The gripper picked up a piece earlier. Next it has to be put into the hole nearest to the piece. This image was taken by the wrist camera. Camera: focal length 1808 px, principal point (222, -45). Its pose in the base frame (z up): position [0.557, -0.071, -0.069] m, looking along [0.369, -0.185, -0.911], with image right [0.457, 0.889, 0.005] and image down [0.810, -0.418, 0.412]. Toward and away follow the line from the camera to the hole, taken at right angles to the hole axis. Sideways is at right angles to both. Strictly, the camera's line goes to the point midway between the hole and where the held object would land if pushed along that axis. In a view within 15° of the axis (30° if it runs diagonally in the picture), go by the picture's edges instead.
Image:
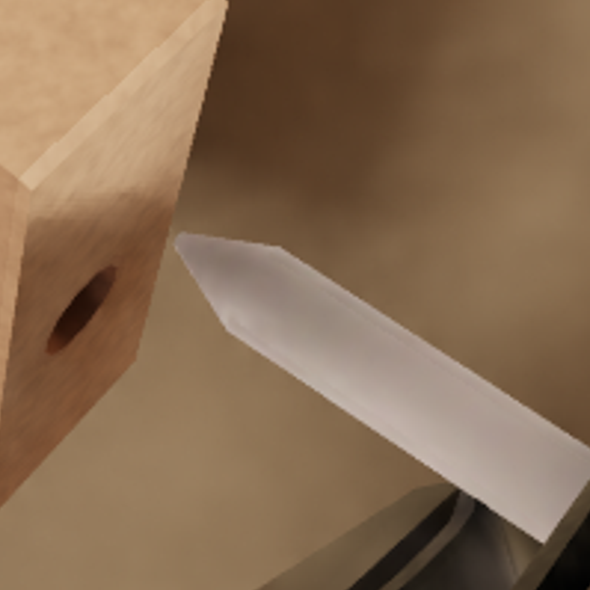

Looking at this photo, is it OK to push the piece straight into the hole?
No. Swing the piece's rear end 3 deg toward the bottom of the picture and 4 deg to the far side, pivoting on its leading end. Move the piece 5.1 mm toward the bottom of the picture and 3.0 mm to the far side. Then guide it straight in.
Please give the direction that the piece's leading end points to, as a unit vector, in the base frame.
[-0.63, -0.58, -0.51]
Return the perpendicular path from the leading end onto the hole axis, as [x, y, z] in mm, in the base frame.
[3.5, -4.8, 0.2]
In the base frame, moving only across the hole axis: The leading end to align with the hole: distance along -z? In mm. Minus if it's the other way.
-0.2
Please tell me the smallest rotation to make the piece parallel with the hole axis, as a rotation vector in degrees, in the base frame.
[1, 2, -4]
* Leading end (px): (178, 238)
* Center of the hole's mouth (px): (81, 310)
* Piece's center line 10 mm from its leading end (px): (366, 363)
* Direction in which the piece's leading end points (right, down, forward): [-0.81, -0.48, 0.34]
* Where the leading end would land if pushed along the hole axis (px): (138, 208)
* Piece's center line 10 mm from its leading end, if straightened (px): (360, 376)
